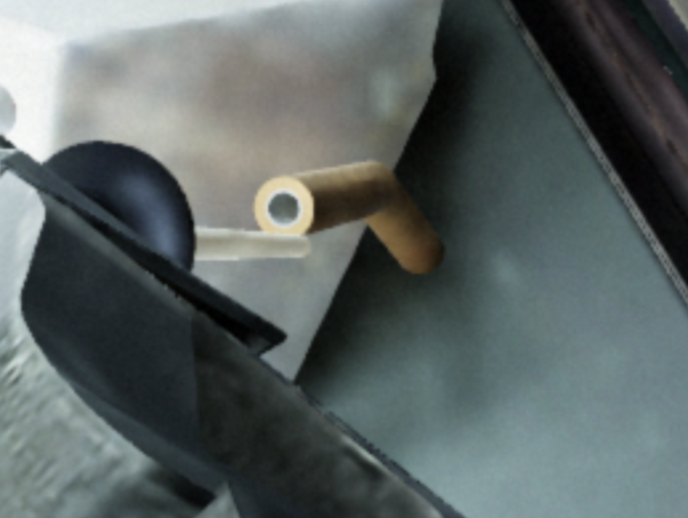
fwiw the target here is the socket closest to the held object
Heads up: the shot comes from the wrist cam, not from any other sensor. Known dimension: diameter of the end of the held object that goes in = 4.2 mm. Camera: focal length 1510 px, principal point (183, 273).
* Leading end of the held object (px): (302, 246)
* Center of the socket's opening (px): (283, 208)
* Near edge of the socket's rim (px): (299, 204)
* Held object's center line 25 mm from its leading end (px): (252, 244)
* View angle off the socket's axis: 20°
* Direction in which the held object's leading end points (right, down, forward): [0.38, -0.01, 0.93]
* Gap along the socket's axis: 2.6 mm
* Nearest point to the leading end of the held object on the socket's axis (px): (278, 209)
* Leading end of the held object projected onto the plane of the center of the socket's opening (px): (307, 244)
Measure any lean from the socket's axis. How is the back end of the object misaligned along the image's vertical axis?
Tilted up
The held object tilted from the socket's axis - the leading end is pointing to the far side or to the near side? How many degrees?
Far side, 2°
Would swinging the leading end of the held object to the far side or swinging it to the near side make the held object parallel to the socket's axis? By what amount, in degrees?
Near side, 2°
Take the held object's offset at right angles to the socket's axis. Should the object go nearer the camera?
No
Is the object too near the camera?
Yes
